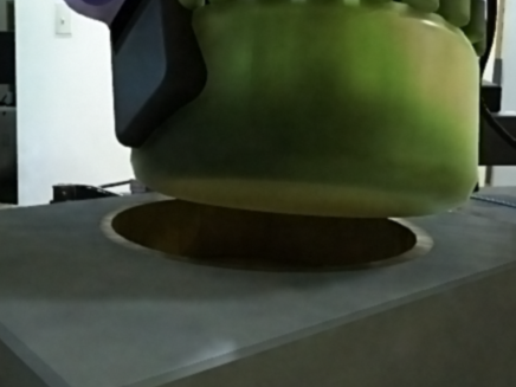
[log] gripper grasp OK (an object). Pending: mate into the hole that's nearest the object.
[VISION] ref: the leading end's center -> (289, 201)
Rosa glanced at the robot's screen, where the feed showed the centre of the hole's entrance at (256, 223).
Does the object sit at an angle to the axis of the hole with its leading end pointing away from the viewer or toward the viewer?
toward

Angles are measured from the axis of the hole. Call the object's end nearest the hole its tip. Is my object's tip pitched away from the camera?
No.

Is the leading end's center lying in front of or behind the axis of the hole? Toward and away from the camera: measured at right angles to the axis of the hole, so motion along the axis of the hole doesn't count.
in front

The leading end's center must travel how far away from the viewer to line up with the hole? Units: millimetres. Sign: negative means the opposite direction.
+13.8

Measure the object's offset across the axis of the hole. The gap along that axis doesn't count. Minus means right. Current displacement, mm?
-6.2 mm

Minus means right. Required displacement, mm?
6.2 mm

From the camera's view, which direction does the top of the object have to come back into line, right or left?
Left

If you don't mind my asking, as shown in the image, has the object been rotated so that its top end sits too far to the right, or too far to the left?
Its top end sits 2° too far to the right.

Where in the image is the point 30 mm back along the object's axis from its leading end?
(299, 48)

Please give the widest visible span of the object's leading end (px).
331 px

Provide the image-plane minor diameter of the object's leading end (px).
36 px

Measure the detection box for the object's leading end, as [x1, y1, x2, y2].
[135, 176, 465, 219]

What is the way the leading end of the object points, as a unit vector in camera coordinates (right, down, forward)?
[-0.10, 0.98, -0.15]

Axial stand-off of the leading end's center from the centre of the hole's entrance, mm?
7.6 mm

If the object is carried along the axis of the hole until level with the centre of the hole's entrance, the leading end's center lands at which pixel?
(288, 241)

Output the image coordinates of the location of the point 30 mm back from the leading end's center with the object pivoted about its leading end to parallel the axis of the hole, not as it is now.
(296, 38)

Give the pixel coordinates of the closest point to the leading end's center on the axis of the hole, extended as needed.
(257, 188)
